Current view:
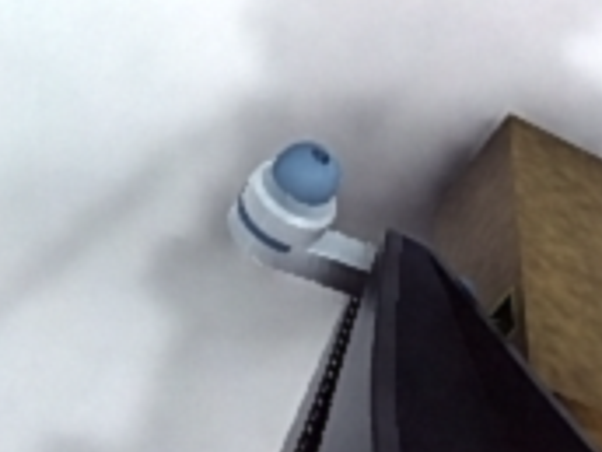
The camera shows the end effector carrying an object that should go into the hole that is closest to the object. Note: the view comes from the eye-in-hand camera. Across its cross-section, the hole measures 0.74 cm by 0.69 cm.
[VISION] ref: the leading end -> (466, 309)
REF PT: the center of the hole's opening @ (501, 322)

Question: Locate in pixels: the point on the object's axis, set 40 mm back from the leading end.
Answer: (243, 218)
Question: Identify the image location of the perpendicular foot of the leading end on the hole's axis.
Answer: (471, 309)
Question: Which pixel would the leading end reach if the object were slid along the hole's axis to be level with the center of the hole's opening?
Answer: (496, 321)
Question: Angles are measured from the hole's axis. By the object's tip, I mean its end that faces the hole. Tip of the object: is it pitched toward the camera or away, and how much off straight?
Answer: Away, 3°
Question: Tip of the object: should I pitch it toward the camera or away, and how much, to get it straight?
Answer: Toward, 3°
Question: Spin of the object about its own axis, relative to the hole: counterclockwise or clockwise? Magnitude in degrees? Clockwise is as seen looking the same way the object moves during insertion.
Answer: Unclear from this view: probably between 2° clockwise and 36° counterclockwise. I'd look again from closer, or from another side.
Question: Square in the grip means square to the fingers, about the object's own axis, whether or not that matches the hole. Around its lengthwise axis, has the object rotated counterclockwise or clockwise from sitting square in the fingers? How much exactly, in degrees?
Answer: Hard to tell from this view: probably between 16° clockwise and 23° counterclockwise. A closer look or another angle would help.
